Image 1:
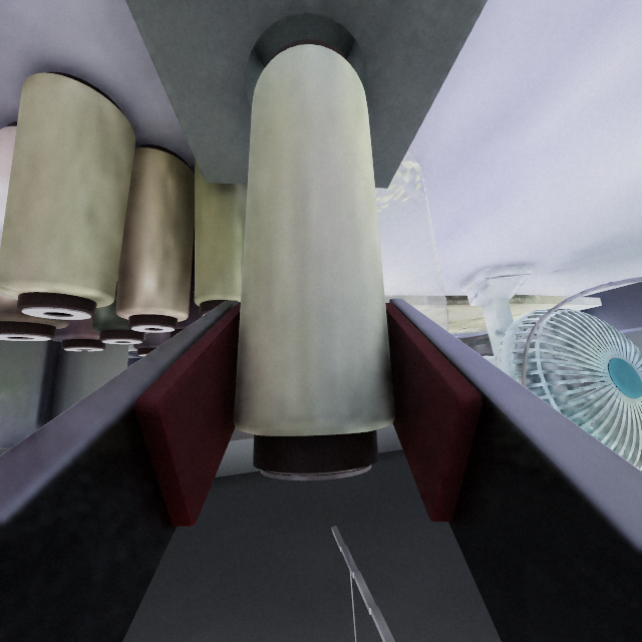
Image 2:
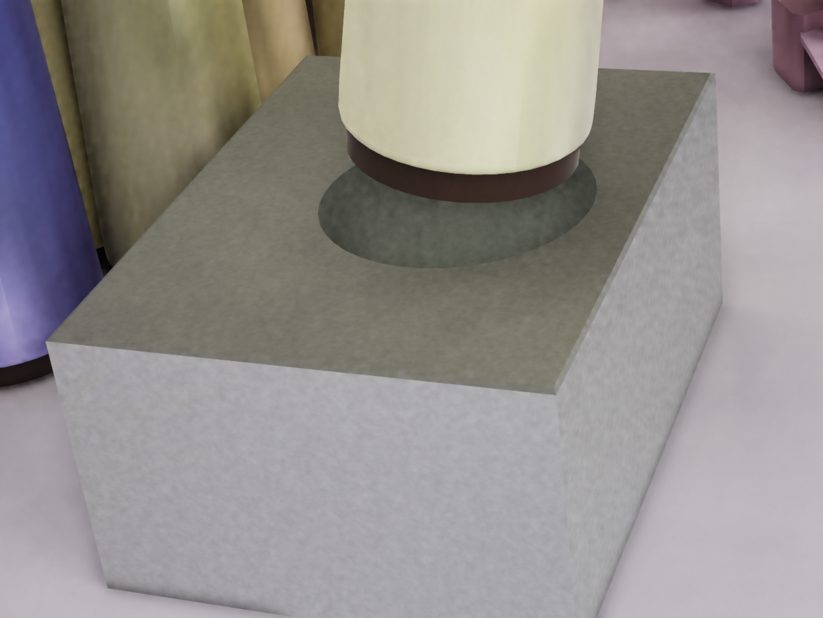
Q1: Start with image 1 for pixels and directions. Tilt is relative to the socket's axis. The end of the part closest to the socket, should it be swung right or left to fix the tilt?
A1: It should be swung left.

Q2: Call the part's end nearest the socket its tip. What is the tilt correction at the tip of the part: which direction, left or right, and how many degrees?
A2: Left, 2°

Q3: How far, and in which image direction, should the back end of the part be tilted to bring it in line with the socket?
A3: 2° to the right

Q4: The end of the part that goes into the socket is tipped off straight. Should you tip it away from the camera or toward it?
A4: toward

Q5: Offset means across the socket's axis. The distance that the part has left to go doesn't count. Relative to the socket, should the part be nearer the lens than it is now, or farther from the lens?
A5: Farther

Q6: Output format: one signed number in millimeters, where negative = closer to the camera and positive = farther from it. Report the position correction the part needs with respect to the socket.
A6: 2.1
